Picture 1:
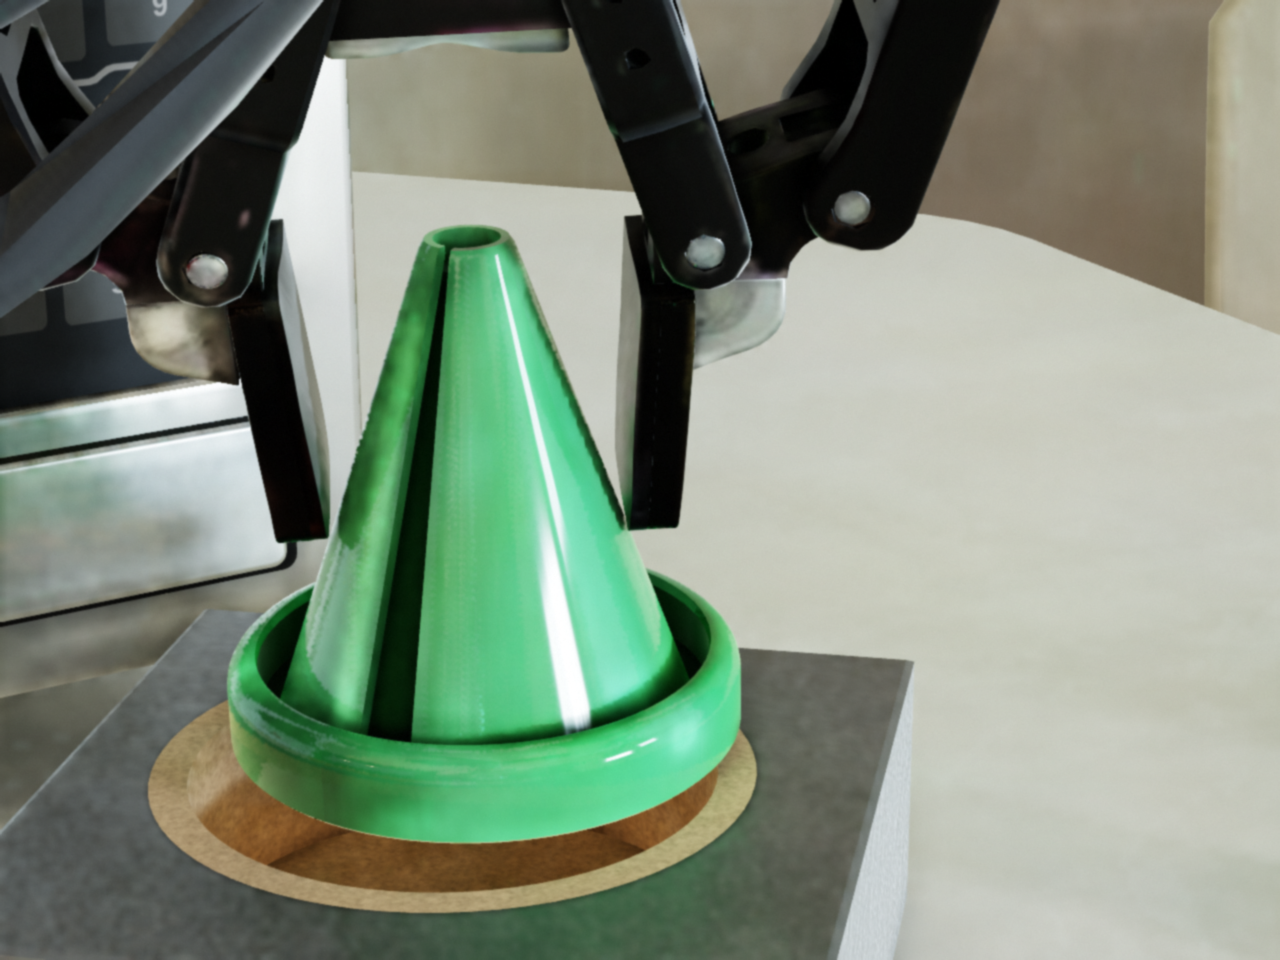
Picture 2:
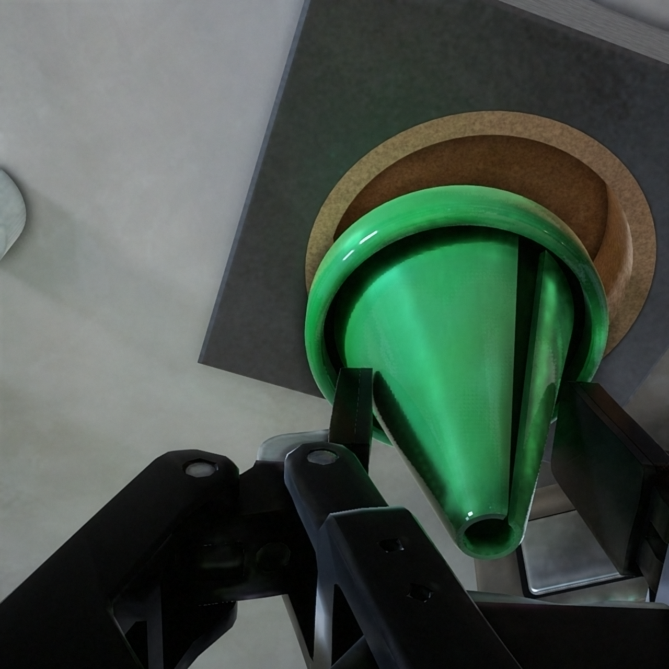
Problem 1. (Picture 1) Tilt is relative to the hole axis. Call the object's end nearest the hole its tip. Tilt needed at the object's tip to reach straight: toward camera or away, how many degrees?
Toward, 3°
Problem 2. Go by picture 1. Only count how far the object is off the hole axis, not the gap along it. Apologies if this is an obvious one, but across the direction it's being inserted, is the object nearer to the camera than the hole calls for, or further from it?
further
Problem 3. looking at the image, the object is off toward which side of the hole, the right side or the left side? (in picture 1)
the right side
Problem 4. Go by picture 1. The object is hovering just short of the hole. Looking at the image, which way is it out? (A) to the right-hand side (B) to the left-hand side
A
